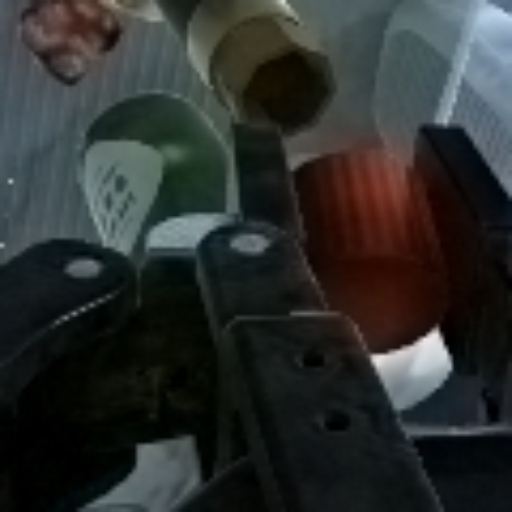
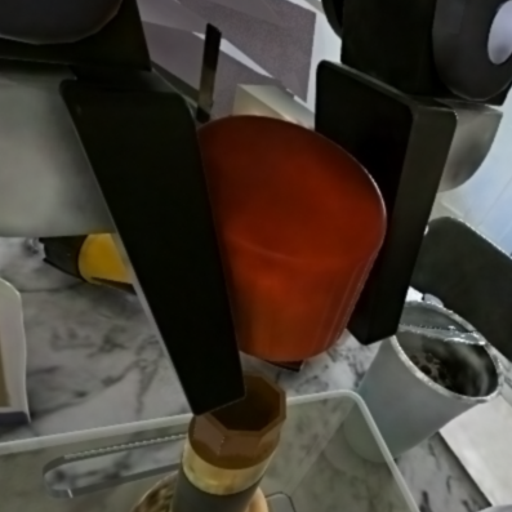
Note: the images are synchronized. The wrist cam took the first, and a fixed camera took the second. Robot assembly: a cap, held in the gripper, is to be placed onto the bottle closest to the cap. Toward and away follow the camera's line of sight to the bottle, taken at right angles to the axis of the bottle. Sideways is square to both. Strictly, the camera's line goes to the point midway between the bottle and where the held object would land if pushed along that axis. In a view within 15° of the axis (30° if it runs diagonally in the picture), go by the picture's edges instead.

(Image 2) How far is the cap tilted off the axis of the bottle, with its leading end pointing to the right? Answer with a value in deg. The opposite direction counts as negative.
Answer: 2
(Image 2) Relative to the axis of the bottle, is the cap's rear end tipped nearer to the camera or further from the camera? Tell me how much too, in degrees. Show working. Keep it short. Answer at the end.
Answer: If it were straight, the cap would be seen about 52° from end-on
It's seen about 34° from end-on
Its rear end leans 52 - 34 = 18° nearer to the camera, so its leading end points further from the camera
=> nearer, 18 degrees
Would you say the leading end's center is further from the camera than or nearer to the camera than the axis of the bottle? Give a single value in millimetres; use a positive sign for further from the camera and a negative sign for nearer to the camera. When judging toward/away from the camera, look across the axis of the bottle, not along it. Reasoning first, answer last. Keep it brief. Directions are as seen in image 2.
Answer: Image 2: leading end at (278, 298), bottle at (245, 401)
Image 1: leading end at (348, 204), bottle at (285, 94)
Let g be the gap along the axis, d the offset away from image 2's camera, and s the offset to the right in image 2
s ≈ -0.6 mm
In image 2 it looks 17.1 mm out along the axis: 0.57 g + 0.82 d + 0.01 s = 17.1
In image 1 it looks 18.6 mm out along the axis: 0.58 g - 0.25 d + 0.77 s = 18.6
Solving: g = 32.2 mm, d = -1.5 mm
=> -1.5
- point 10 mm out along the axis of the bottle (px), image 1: (305, 123)
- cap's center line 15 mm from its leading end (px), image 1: (362, 283)
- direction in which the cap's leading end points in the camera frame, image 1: [0.00, -0.61, 0.79]
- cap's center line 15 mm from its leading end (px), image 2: (294, 233)
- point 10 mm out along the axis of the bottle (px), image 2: (255, 374)
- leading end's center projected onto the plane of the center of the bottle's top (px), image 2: (240, 406)
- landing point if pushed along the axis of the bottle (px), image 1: (277, 99)
